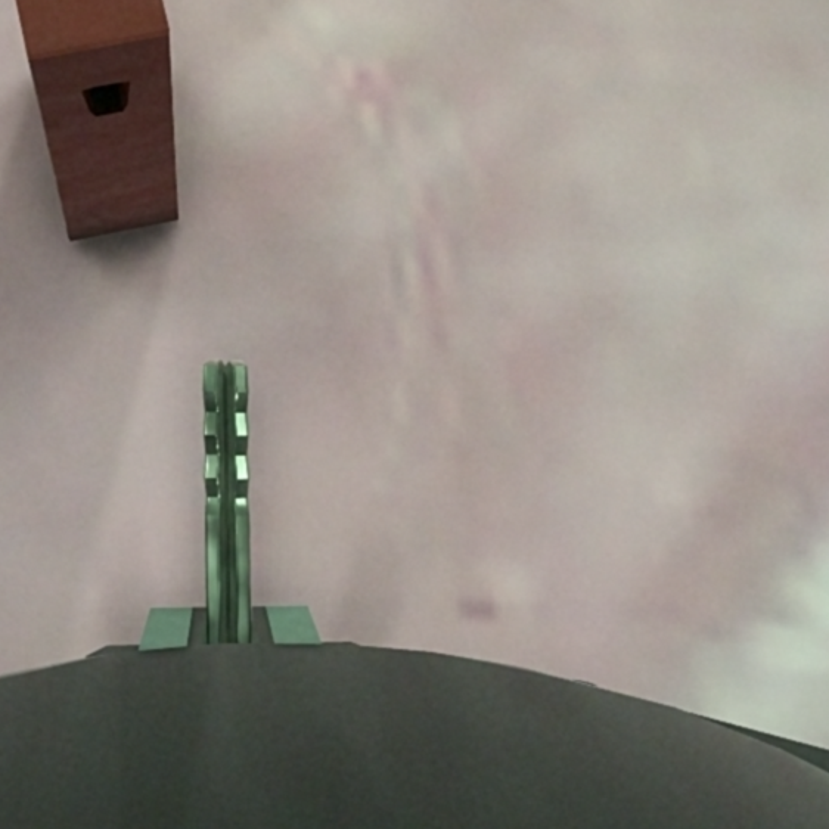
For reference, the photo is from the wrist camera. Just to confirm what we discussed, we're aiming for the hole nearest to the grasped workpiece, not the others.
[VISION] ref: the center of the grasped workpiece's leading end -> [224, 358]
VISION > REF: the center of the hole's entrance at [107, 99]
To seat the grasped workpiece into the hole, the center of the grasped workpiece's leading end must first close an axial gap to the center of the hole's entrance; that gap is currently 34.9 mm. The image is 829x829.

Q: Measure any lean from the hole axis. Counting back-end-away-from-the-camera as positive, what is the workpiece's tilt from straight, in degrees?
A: 22.8 degrees
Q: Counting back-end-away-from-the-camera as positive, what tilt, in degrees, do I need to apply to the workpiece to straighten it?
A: -22.8 degrees
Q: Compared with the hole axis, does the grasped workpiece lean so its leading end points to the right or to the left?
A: right
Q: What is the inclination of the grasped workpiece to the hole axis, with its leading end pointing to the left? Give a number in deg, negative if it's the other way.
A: -12.1
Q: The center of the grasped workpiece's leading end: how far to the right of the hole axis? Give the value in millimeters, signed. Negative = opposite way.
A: 6.7
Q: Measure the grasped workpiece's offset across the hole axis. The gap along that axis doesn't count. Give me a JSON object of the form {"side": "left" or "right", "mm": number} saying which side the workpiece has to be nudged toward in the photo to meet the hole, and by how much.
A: {"side": "left", "mm": 6.7}
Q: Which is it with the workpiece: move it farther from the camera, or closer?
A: Move it closer to the camera, 2.9 mm.
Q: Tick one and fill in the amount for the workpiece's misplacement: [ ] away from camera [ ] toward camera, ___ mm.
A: Away from camera, 2.9 mm
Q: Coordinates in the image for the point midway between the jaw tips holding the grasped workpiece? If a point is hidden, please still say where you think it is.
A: [230, 705]
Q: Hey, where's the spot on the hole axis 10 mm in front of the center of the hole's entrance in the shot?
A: [123, 172]
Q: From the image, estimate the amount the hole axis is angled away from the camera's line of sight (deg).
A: 60.4°
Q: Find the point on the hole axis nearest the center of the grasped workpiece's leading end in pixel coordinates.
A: [166, 363]
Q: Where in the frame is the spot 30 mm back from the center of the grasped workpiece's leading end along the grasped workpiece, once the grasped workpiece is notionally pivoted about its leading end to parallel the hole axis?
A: [284, 608]
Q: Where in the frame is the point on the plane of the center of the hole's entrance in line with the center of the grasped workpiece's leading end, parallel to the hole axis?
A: [163, 99]
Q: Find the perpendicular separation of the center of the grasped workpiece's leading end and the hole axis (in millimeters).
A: 7.3 mm
